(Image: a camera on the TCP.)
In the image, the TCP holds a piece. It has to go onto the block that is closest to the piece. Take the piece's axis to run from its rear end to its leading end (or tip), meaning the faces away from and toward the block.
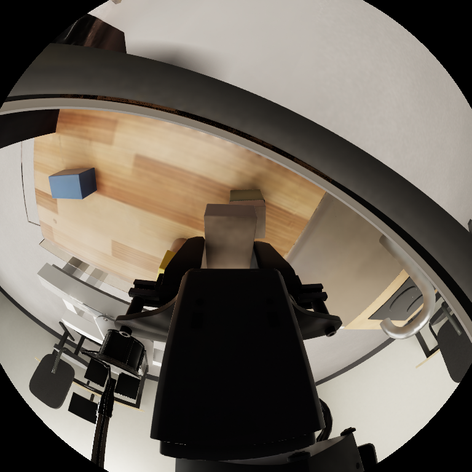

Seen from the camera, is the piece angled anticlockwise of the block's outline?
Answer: No
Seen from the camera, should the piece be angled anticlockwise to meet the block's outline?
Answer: Yes
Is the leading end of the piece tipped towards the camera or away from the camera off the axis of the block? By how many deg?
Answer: 5° towards
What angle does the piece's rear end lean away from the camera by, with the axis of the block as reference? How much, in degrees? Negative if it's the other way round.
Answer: 5
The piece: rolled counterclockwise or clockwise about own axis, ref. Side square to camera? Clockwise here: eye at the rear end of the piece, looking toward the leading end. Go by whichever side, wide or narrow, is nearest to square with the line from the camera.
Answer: Clockwise
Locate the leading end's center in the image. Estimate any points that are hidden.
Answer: [228, 243]
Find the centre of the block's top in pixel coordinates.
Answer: [247, 224]
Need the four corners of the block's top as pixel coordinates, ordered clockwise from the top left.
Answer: [227, 207], [266, 205], [265, 238], [230, 240]
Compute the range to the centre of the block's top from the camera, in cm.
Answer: 14.7 cm
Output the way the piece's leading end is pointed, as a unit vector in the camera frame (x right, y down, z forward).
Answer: [-0.03, -0.59, 0.80]
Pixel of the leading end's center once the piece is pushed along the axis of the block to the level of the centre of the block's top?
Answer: [229, 225]
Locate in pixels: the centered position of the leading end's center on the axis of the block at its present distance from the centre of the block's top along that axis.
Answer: [250, 241]
